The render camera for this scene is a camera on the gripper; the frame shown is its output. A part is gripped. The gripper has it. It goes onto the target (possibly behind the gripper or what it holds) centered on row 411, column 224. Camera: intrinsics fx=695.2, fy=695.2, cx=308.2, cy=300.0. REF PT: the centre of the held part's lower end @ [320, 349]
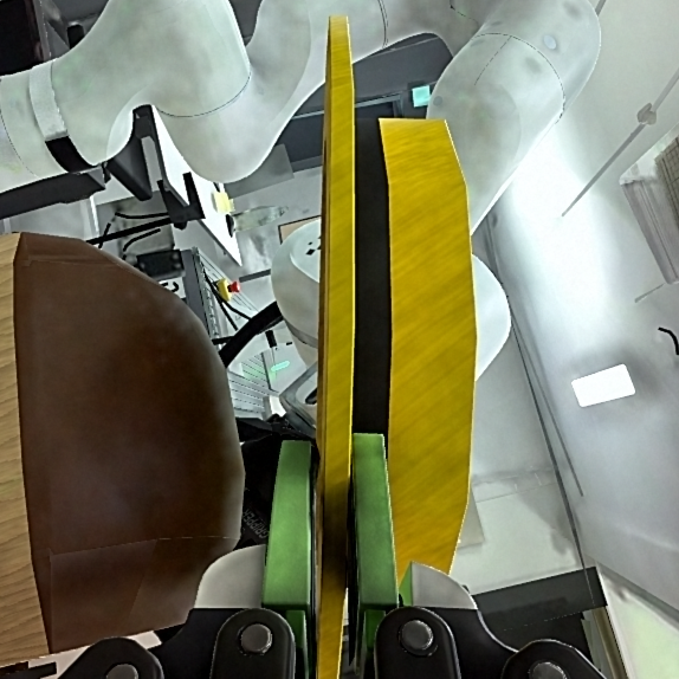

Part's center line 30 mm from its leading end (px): [411, 351]
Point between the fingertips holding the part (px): [332, 472]
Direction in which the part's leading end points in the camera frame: [-1.00, -0.02, 0.01]
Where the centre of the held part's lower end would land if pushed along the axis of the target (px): [205, 379]
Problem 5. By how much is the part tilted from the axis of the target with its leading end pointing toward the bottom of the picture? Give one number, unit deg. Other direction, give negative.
-16
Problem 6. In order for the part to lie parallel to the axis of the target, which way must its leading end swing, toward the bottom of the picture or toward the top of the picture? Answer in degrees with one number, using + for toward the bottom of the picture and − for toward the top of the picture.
16
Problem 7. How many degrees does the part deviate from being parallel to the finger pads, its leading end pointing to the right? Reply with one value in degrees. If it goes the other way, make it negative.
-89
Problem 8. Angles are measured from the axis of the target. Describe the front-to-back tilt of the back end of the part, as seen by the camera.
Leaning away from the camera
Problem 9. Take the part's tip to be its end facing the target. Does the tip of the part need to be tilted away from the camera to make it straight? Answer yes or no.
yes
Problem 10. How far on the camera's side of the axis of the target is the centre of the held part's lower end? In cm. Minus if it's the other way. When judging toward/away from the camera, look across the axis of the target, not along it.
1.5
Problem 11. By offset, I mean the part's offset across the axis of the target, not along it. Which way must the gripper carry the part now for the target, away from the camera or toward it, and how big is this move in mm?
Away from the camera, 15 mm.
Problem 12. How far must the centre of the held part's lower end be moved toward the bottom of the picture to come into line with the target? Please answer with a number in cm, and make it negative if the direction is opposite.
1.2
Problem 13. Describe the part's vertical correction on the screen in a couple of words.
Move it down
